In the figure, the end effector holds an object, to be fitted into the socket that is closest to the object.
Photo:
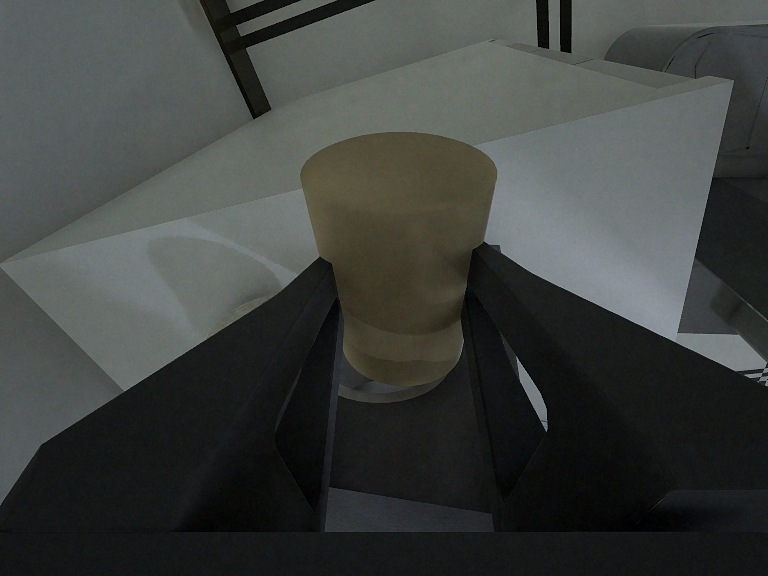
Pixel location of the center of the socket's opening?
(379, 355)

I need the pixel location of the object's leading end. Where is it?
(401, 344)

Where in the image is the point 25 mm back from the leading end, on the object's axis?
(400, 300)

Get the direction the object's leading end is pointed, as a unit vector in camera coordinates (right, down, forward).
[0.04, 0.67, 0.75]

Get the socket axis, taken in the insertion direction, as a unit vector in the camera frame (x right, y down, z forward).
[0.05, 0.81, 0.58]

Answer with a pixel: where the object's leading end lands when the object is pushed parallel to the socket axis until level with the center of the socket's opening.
(402, 363)

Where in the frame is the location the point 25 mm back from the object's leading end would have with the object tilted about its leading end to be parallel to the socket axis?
(399, 288)

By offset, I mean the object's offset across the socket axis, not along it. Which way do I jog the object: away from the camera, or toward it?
away

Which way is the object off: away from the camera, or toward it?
toward

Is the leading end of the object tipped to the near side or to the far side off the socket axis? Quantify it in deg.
far side, 13°

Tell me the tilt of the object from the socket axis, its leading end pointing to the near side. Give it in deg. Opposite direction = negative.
-13

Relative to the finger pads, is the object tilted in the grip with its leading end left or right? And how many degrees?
0°

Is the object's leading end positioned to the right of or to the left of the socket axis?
right
